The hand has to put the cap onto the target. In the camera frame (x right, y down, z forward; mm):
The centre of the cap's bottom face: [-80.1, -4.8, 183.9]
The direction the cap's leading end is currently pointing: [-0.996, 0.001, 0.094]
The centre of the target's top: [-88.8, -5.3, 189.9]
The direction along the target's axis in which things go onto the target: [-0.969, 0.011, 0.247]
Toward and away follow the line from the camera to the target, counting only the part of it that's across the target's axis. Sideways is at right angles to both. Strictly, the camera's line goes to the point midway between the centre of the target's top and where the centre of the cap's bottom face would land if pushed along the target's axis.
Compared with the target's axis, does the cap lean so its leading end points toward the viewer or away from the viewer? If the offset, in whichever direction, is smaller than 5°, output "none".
toward

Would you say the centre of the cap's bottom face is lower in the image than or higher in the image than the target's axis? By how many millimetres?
lower, 0.4 mm

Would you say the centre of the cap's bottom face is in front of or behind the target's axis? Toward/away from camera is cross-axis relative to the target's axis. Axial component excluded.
in front

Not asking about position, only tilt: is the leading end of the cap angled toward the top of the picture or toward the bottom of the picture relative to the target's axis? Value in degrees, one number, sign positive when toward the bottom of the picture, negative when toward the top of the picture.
-1
